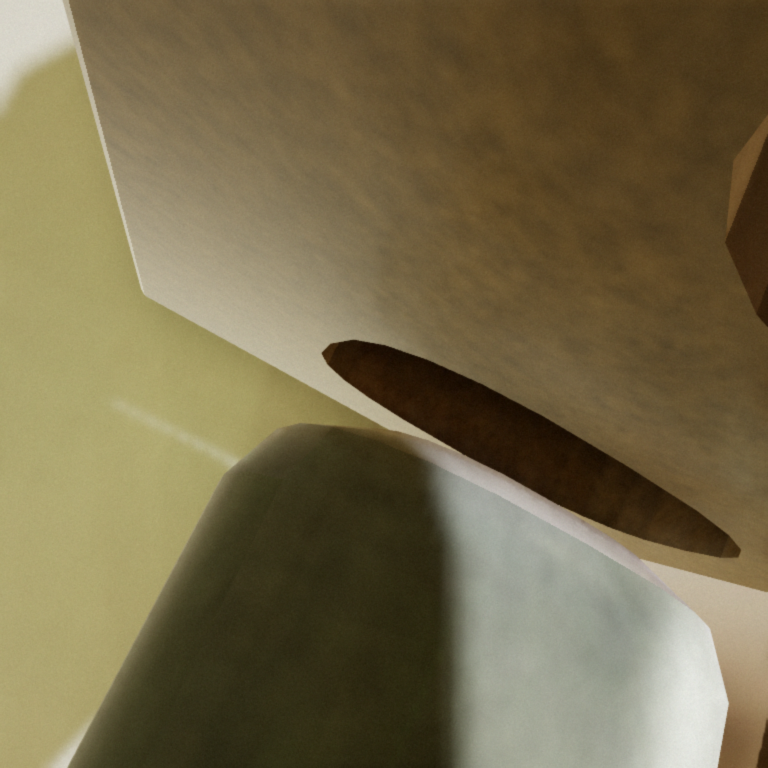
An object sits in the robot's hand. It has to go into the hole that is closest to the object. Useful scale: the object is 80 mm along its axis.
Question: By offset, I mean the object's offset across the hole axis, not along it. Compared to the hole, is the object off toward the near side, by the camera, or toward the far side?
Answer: Toward the near side, 7.8 mm.

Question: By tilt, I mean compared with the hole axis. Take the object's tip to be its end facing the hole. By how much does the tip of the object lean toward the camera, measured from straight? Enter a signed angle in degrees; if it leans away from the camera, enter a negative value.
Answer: -9°

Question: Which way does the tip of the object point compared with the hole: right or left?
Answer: Left
